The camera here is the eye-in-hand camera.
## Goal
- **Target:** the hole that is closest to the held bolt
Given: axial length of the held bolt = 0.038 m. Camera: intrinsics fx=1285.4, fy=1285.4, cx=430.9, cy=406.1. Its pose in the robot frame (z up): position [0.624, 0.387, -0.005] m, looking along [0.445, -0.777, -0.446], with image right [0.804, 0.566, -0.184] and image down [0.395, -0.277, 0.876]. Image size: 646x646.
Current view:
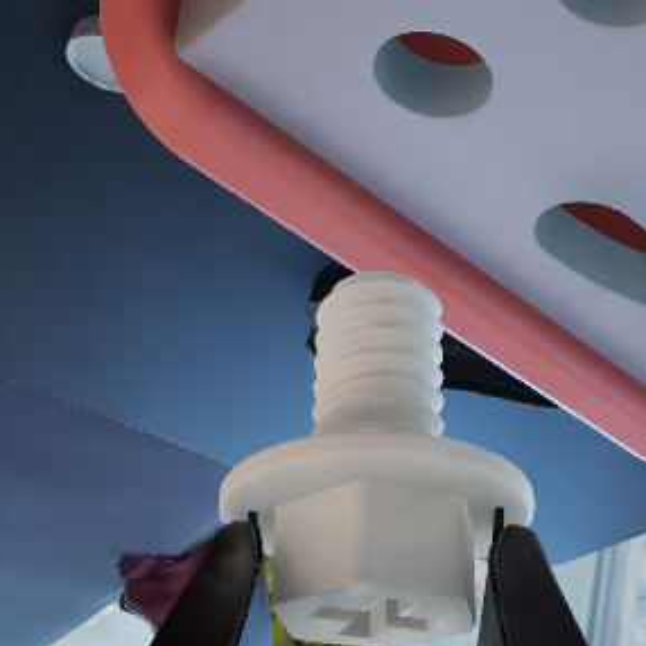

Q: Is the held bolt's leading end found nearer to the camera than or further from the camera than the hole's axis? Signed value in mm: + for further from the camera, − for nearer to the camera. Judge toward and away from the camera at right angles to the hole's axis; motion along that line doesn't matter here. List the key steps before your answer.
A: Leading end at (383, 296), hole at (432, 77)
Gap along the axis ≈ 32.8 mm
Pushed straight in, it lands at (435, 78)
Its miss has a component of 0.5 px further from the camera
Scale that way ≈ 5.32 px/mm
Offset = 0.5 / 5.32 = 0.1 mm
Answer: 0.1
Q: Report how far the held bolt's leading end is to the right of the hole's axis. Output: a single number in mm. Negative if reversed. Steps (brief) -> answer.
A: Leading end at (383, 296), hole at (432, 77)
Gap along the axis ≈ 32.8 mm
Pushed straight in, it lands at (435, 78)
Its miss has a component of 3.2 px to the right
Scale that way ≈ 7.96 px/mm
Offset = 3.2 / 7.96 = 0.4 mm
Answer: 0.4
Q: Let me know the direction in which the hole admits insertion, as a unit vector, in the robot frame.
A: [0.00, 0.00, -1.00]
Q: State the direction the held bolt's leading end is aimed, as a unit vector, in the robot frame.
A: [-0.16, -0.11, -0.98]
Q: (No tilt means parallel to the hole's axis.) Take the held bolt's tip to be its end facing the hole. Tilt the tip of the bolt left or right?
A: Right
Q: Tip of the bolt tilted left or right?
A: Left
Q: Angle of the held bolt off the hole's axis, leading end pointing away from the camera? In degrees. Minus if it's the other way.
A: 2
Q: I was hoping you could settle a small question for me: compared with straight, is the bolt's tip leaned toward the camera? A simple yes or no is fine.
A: No
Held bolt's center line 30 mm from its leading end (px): (380, 542)
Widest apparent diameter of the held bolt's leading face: 112 px
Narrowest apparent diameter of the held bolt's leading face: 60 px
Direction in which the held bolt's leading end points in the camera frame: [-0.01, -0.89, 0.46]
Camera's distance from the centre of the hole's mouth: 16.7 cm
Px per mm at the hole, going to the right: 8.0
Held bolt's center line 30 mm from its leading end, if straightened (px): (325, 538)
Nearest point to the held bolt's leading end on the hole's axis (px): (379, 295)
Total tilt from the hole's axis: 11°
